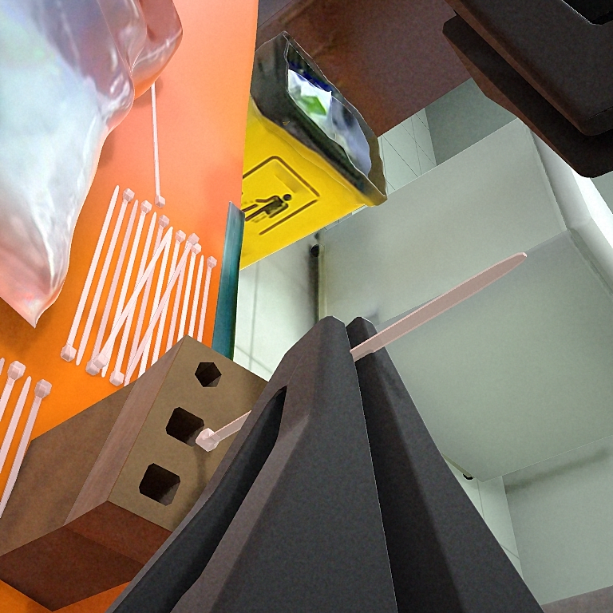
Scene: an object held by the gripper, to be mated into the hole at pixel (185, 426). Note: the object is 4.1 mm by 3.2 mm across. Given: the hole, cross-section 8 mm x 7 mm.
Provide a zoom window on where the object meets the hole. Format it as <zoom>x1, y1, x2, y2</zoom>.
<zoom>140, 370, 280, 510</zoom>
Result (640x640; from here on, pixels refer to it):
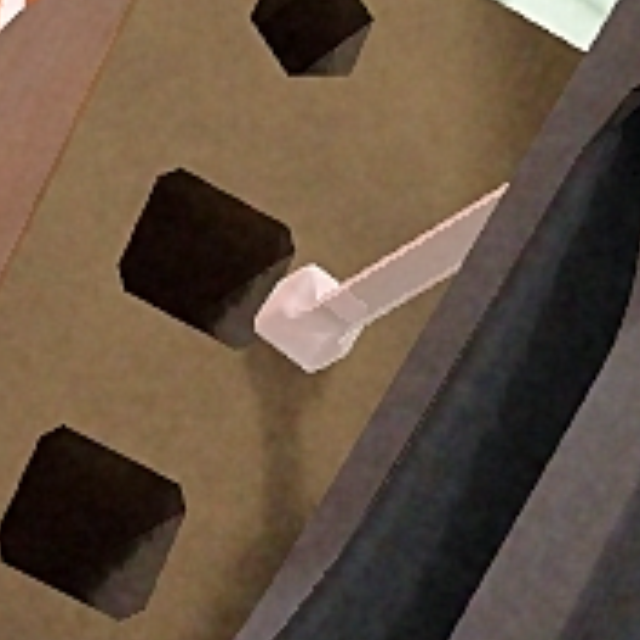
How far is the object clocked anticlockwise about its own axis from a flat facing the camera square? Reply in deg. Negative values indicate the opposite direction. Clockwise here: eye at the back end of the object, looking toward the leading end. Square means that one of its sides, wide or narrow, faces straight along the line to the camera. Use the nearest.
25
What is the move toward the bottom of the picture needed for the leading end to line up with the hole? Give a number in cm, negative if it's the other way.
-0.3
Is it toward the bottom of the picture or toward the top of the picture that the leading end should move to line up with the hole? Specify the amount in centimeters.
up, 0.3 cm
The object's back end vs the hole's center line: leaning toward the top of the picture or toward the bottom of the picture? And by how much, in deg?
0°
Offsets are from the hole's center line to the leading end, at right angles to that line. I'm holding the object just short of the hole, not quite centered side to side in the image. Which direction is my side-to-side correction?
Leftward.
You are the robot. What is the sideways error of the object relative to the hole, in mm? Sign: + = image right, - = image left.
+4 mm
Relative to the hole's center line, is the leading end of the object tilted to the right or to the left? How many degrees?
right, 1°
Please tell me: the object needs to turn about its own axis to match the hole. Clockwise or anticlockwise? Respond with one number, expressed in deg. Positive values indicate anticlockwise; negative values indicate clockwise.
10
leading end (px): (293, 329)
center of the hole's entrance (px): (208, 258)
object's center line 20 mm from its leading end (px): (470, 222)
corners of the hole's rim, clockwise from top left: (165, 159), (302, 234), (250, 358), (109, 283)
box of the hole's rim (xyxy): [109, 159, 302, 358]
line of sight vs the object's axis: 27°
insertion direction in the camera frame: [-0.51, 0.38, 0.77]
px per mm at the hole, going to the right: 19.2
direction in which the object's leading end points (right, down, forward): [-0.50, 0.38, 0.78]
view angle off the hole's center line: 27°
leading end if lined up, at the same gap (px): (215, 253)
